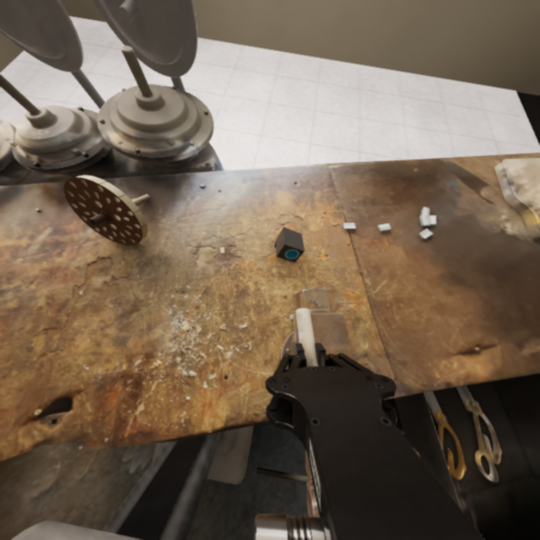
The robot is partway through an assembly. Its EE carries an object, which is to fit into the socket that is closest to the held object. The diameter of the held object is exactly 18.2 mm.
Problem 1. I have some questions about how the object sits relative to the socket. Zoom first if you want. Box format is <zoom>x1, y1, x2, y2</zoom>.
<zoom>230, 210, 410, 390</zoom>
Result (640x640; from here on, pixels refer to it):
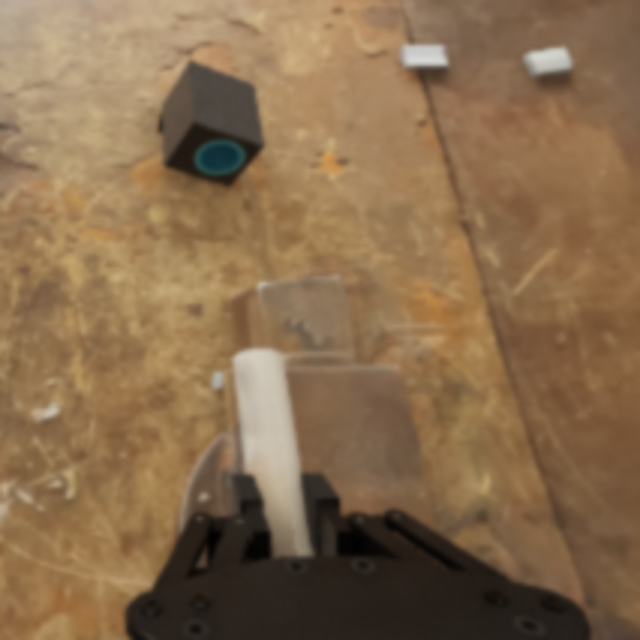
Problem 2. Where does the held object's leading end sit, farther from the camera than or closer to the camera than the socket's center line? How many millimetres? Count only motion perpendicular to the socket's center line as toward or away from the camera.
Hard to tell from this view: somewhere between 16.0 mm closer and 6.0 mm closer. A closer look or another angle would help.
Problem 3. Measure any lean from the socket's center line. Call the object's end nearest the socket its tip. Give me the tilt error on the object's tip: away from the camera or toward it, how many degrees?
Toward the camera, 5°
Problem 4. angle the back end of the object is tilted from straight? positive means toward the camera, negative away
-5°
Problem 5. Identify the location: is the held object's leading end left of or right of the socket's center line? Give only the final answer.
Right
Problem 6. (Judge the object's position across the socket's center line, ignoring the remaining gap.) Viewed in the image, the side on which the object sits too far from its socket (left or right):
Right
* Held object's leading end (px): [257, 357]
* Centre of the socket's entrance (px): [219, 158]
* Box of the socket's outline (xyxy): [199, 143, 240, 171]
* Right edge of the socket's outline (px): [240, 155]
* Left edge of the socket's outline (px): [199, 160]
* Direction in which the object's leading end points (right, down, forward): [-0.01, -0.83, 0.55]
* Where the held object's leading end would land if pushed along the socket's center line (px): [230, 138]
